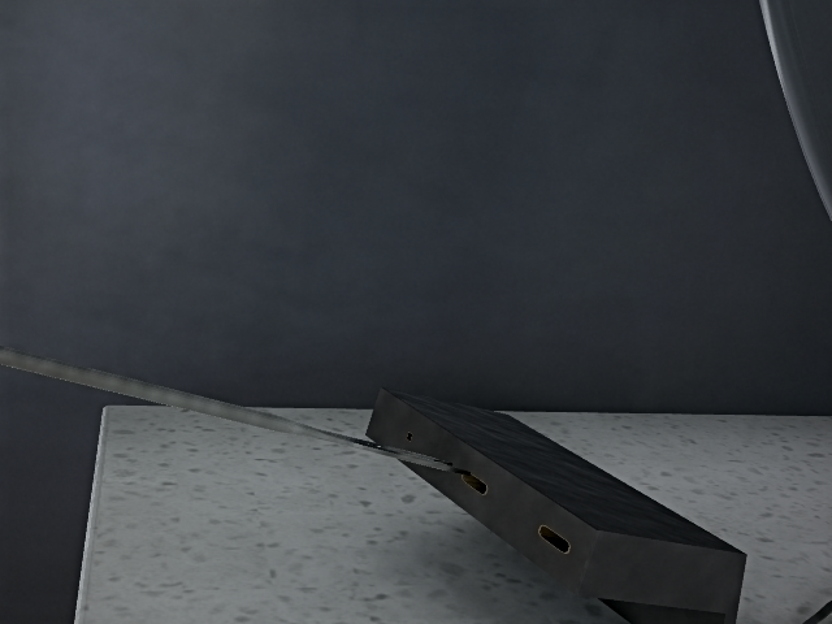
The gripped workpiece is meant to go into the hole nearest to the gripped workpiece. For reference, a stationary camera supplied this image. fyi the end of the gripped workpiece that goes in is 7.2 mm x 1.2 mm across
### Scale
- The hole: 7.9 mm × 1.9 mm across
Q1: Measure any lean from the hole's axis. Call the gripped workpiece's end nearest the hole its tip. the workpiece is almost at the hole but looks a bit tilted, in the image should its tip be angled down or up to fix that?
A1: its tip should be angled up.
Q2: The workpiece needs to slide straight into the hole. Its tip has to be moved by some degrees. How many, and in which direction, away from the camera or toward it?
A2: 1.7 degrees, toward the camera.
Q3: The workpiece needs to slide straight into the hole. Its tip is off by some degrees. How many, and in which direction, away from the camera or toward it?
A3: 1.7 degrees, away from the camera.
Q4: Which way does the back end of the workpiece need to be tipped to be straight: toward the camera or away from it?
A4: The back end needs to be tipped away from the camera.
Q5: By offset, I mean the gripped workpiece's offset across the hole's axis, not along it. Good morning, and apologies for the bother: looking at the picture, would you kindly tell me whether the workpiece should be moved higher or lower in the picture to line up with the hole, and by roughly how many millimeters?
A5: Lower, by 1.9 mm
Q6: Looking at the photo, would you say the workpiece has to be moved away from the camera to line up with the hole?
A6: No
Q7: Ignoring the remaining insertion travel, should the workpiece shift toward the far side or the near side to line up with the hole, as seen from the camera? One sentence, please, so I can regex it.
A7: It should shift toward the near side.
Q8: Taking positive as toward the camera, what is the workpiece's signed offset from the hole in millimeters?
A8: -2.0 mm
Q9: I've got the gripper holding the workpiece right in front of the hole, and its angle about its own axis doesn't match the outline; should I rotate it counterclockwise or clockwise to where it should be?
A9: Rotate it 5.8° clockwise.
